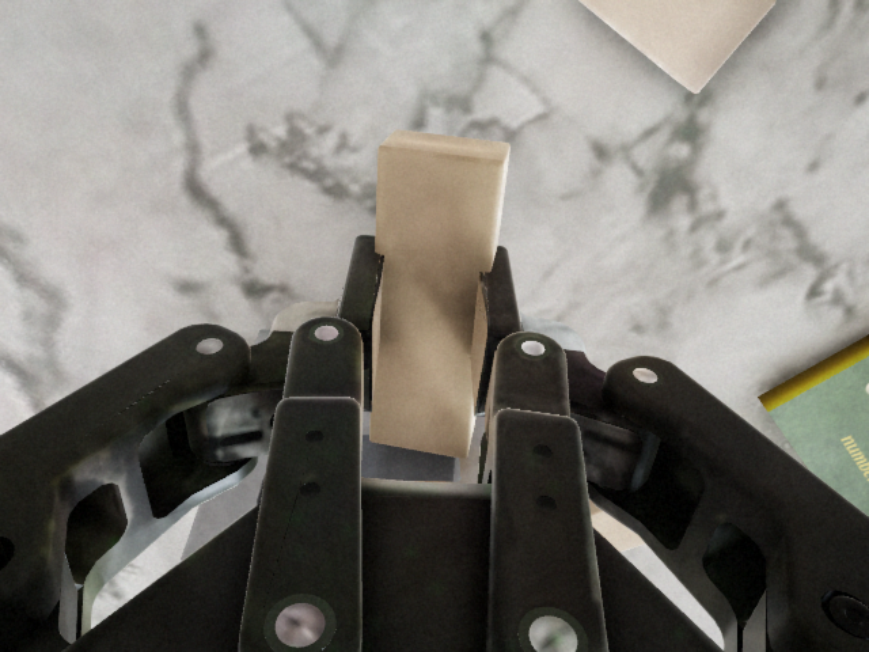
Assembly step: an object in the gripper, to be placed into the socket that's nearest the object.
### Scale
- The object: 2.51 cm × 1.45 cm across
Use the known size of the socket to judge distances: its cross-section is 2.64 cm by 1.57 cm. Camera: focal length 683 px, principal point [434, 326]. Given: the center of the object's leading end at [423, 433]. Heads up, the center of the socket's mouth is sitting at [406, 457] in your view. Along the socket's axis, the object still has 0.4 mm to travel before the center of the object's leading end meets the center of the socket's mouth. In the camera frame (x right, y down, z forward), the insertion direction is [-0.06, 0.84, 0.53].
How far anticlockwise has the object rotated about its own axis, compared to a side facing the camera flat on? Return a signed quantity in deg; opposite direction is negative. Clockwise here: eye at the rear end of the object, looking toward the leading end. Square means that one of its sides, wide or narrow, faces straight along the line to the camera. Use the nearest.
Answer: -9

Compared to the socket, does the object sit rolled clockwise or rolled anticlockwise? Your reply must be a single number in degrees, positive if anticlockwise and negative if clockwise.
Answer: -13

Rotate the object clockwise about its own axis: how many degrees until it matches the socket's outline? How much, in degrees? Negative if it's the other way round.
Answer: -13

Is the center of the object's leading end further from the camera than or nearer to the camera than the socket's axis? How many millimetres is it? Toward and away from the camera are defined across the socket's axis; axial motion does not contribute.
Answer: Further, 8.6 mm

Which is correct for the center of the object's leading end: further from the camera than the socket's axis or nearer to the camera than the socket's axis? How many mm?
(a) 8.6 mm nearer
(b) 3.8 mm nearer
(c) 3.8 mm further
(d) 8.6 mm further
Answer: d

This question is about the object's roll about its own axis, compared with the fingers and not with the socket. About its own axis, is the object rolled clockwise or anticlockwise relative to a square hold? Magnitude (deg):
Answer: Clockwise, 10°

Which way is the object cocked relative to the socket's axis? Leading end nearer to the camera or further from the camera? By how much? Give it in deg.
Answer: Nearer, 2°
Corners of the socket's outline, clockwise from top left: [355, 434], [457, 437], [461, 481], [350, 479]
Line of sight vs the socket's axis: 47°
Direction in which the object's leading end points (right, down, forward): [-0.07, 0.86, 0.51]
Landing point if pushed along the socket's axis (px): [422, 435]
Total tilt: 2°
